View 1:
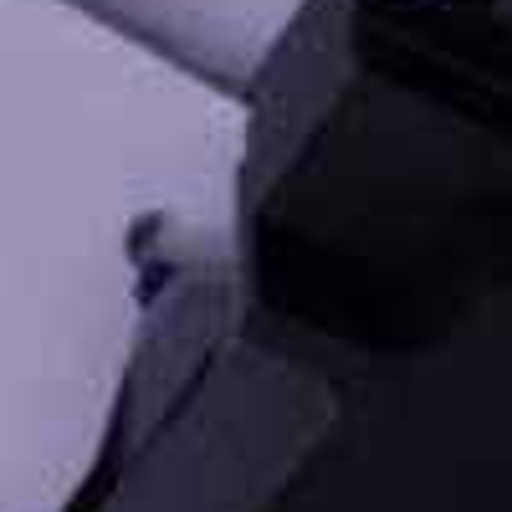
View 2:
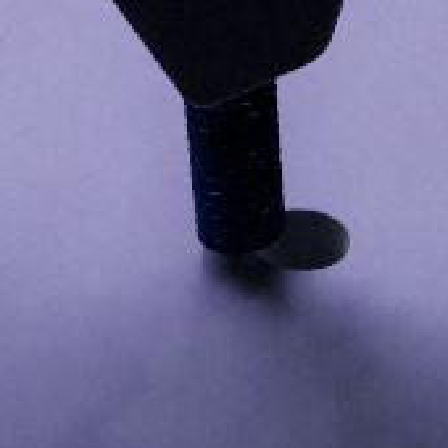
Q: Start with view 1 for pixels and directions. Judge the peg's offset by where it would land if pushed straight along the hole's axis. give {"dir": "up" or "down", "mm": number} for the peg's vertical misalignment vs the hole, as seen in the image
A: {"dir": "down", "mm": 5.8}

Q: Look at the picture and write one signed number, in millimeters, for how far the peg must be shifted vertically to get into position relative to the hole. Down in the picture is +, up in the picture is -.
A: -5.8 mm

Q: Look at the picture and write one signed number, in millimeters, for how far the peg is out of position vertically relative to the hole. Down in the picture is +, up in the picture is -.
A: +5.8 mm

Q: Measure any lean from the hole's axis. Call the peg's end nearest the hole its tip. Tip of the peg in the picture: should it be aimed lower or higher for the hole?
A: lower

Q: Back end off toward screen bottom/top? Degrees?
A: Toward screen bottom, 4°

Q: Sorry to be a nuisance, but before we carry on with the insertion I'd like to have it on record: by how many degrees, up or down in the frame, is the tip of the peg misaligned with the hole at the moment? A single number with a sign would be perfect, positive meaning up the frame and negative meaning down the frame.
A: +4°
